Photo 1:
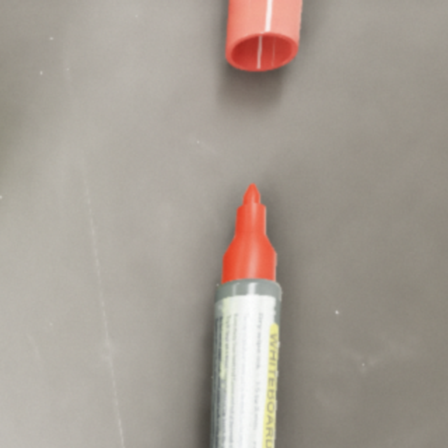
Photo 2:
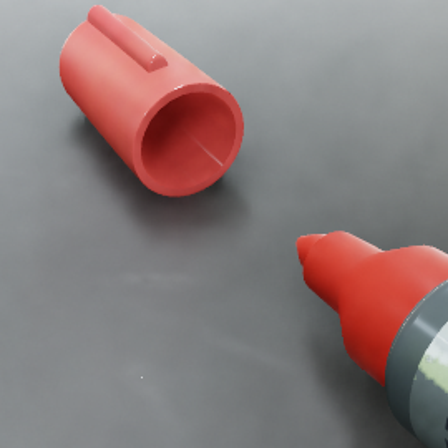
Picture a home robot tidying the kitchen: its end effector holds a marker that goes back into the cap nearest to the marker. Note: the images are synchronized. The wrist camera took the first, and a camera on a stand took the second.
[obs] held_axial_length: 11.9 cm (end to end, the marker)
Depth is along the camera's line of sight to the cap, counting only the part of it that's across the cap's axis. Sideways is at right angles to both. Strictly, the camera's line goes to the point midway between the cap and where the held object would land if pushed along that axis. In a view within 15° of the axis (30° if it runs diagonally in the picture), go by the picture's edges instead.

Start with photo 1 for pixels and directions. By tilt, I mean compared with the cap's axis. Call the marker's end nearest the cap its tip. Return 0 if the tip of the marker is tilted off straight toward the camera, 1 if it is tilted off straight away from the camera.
1
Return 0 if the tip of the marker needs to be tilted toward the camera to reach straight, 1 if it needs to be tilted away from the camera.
0
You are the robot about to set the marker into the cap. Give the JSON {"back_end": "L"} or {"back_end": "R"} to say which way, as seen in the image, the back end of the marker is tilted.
{"back_end": "R"}
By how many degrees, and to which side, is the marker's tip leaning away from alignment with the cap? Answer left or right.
2 degrees, left
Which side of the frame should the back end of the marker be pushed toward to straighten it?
Left
